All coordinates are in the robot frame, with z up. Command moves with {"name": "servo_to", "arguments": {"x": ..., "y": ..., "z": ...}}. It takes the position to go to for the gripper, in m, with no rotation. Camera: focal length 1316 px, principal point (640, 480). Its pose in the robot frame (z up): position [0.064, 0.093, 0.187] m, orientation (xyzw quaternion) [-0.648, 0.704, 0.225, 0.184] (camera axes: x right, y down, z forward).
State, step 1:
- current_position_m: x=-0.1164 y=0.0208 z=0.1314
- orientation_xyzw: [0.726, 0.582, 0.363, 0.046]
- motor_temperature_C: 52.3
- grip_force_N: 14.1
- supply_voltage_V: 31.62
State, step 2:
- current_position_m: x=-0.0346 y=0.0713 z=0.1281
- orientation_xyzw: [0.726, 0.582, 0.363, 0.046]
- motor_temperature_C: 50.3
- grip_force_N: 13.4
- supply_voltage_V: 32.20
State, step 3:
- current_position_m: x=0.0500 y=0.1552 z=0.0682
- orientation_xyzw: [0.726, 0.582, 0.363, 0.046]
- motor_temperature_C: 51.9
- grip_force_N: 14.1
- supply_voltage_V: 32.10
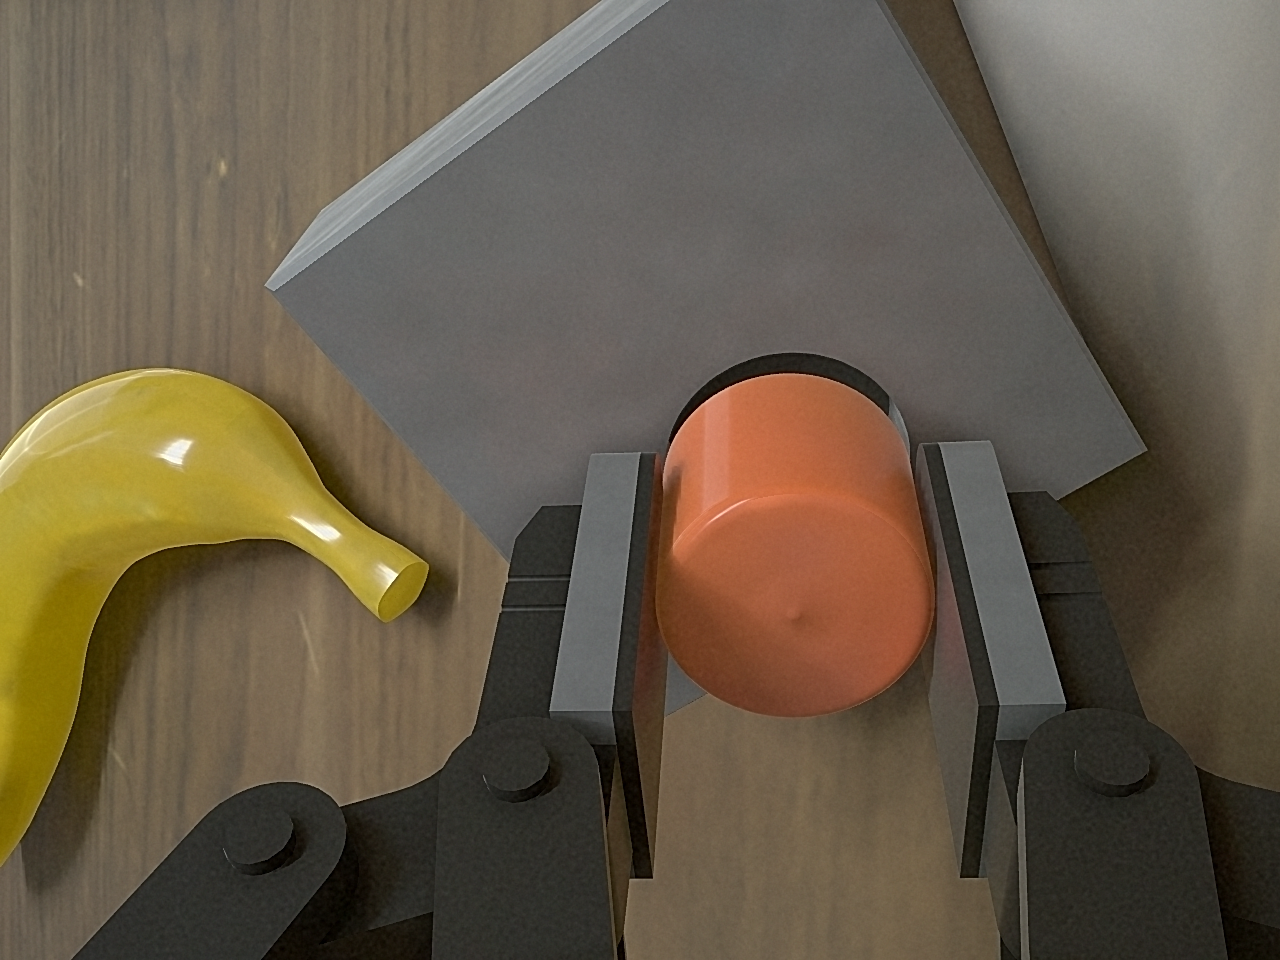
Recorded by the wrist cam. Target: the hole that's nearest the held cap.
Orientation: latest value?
[0.726, 0.582, 0.363, 0.046]
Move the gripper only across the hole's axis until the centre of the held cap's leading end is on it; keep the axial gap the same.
{"name": "servo_to", "arguments": {"x": 0.0484, "y": 0.1550, "z": 0.0672}}
